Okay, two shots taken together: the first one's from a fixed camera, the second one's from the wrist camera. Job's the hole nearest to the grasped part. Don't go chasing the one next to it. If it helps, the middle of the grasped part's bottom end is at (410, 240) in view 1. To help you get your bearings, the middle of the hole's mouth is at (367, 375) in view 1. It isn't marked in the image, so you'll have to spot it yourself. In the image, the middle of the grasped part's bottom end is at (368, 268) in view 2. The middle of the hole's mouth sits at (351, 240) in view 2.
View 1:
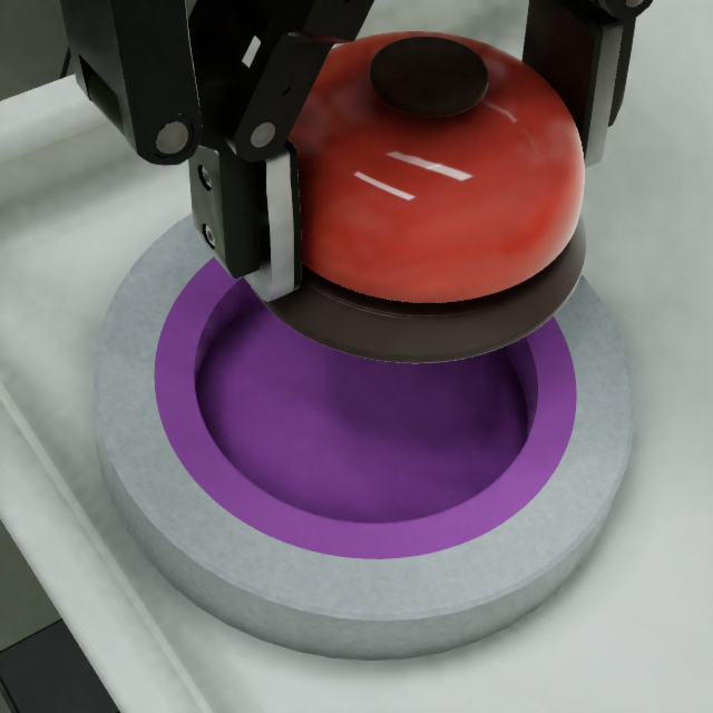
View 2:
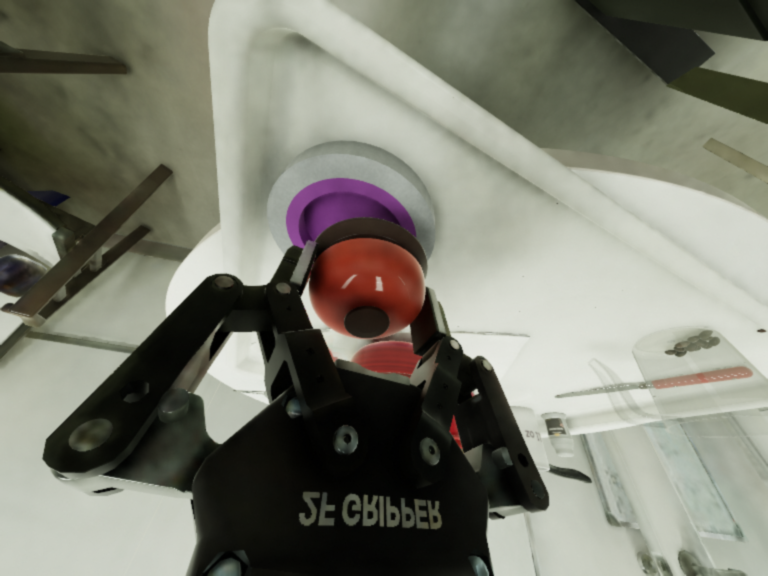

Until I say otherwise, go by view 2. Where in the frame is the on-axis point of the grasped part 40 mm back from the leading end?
(364, 319)
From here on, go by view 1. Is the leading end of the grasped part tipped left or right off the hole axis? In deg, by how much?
right, 4 degrees
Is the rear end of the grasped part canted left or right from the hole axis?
left
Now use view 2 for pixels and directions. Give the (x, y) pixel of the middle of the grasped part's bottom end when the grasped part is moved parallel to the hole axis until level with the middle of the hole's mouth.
(373, 238)
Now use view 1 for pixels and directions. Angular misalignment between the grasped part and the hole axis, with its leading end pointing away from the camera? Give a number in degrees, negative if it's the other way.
-7
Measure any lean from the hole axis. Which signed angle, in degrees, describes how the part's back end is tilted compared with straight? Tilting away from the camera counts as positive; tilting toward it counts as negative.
+7°
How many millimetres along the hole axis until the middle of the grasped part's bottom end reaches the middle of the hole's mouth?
28.1 mm
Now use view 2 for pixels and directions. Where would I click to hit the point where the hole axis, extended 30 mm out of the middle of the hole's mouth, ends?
(343, 271)
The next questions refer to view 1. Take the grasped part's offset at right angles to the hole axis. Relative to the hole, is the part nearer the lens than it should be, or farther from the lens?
Farther
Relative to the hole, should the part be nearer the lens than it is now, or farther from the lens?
Nearer
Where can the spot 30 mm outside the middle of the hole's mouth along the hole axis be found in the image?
(382, 290)
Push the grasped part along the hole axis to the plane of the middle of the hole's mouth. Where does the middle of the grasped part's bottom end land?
(395, 321)
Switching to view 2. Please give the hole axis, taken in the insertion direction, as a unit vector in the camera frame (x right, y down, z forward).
[0.09, -0.77, 0.63]
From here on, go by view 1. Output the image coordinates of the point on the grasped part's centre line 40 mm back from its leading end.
(424, 88)
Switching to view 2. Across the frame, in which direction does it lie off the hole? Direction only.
right
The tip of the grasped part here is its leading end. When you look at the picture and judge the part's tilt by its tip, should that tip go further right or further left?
The tip should go further right.
